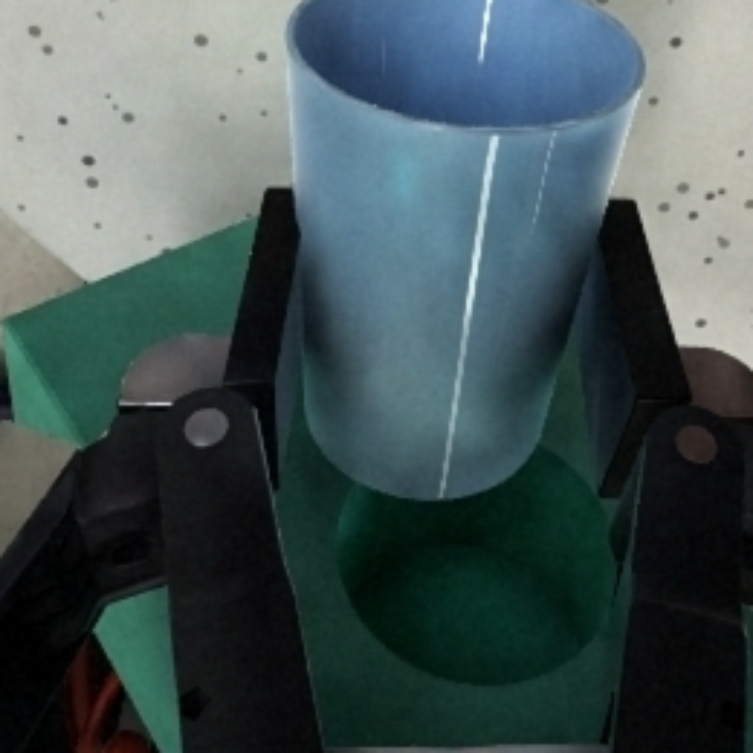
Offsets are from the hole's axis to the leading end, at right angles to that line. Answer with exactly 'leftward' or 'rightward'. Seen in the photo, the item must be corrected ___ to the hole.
rightward
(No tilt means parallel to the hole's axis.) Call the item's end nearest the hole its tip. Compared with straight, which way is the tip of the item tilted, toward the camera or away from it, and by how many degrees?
Toward the camera, 4°
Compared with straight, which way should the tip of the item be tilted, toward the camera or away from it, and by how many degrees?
Away from the camera, 4°
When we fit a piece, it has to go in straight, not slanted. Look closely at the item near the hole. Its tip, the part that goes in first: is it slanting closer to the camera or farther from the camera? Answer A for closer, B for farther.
A
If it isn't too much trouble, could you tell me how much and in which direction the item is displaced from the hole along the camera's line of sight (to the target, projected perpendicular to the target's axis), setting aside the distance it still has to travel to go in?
12.5 mm away from the camera
